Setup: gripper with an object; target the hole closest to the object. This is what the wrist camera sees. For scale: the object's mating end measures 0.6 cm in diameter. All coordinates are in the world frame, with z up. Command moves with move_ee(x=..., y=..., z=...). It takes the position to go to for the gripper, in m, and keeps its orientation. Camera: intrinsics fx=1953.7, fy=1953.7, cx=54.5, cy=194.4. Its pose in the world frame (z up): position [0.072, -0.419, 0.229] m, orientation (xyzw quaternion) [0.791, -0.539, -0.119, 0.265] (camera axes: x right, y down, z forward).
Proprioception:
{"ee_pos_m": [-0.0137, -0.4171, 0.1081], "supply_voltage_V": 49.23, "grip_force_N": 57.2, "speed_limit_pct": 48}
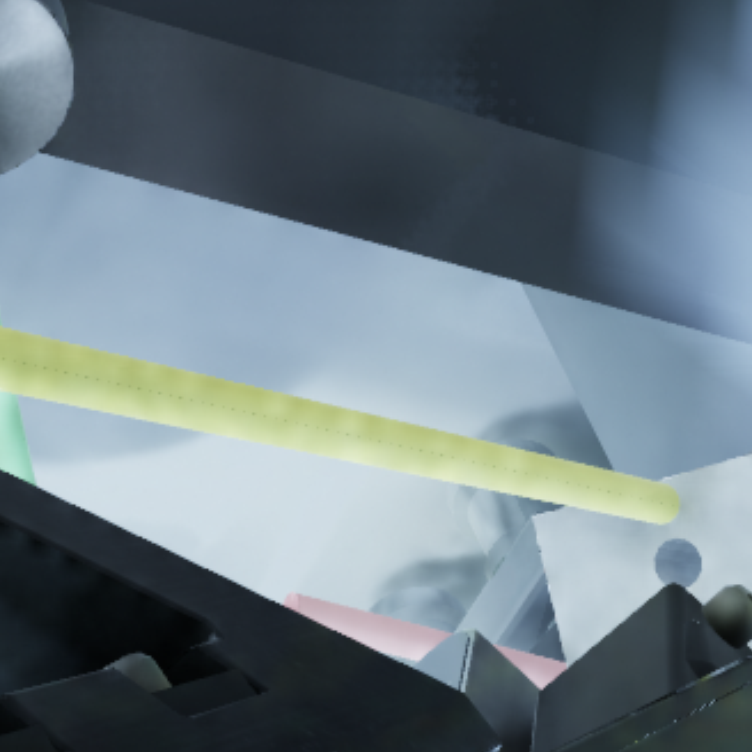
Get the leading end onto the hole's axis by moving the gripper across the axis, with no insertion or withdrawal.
move_ee(x=-0.0191, y=-0.4187, z=0.1142)

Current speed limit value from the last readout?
48%
